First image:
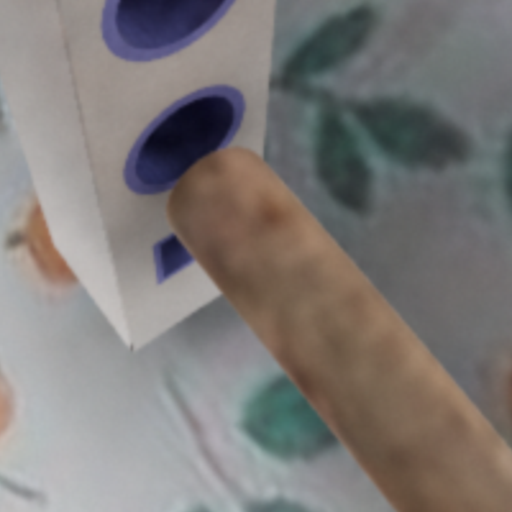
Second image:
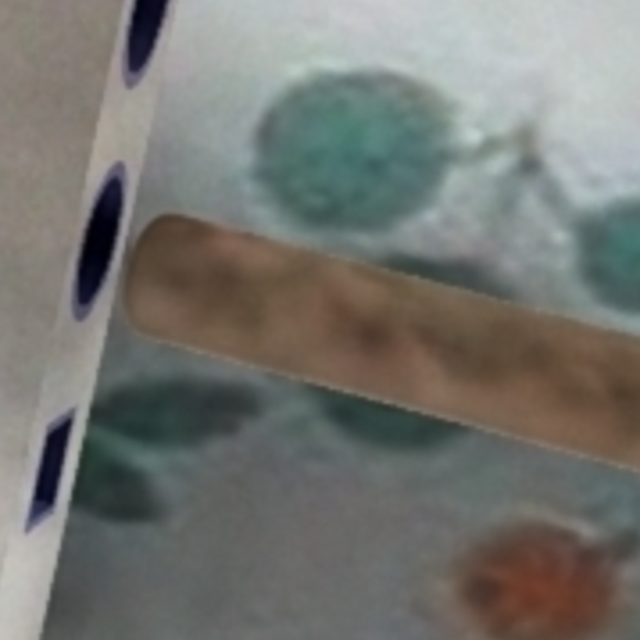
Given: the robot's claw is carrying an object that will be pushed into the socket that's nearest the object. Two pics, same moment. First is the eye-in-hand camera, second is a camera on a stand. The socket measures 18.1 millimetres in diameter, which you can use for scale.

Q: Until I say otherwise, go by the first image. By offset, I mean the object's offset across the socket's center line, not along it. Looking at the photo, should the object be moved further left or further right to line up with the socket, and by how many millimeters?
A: Further right, 1.6 mm
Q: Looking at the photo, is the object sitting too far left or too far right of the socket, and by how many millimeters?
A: Too far left, 1.6 mm
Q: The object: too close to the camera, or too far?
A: Too far
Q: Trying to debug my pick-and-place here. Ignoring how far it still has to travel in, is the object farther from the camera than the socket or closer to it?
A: Farther
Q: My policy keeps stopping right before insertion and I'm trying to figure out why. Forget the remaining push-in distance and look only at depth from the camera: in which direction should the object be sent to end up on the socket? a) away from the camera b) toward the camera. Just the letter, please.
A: b
